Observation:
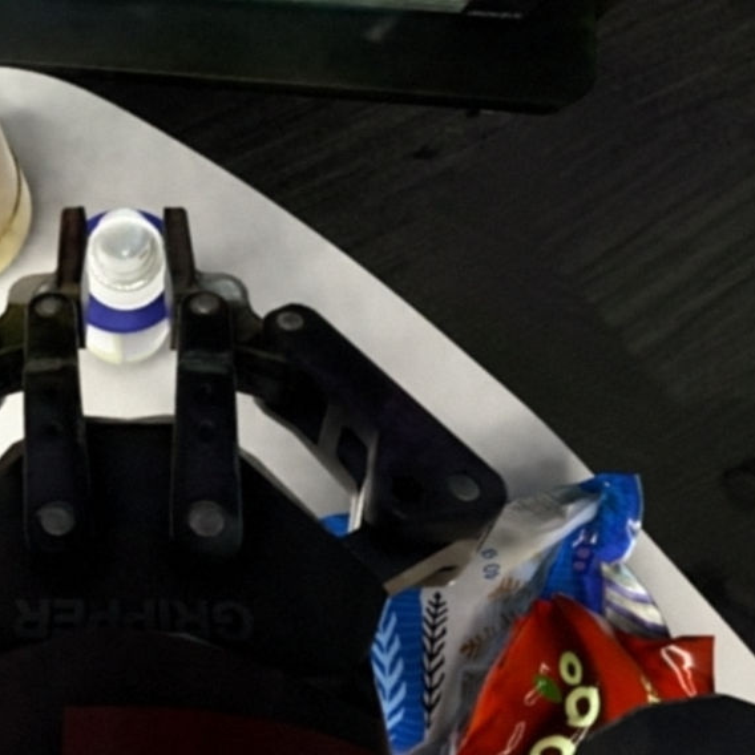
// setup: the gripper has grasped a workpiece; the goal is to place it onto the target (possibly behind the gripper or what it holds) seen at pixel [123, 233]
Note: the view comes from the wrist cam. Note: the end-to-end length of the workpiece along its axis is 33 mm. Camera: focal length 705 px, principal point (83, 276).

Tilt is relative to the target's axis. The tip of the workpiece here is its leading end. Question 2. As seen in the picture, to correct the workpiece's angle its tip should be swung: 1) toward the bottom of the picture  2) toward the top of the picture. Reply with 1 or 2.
1
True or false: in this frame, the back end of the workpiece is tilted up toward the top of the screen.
False
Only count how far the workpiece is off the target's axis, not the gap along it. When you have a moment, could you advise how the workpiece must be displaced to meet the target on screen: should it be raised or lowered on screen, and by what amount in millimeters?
Raised, 11.6 mm
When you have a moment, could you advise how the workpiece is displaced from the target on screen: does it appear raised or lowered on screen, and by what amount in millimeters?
Lowered, 11.6 mm
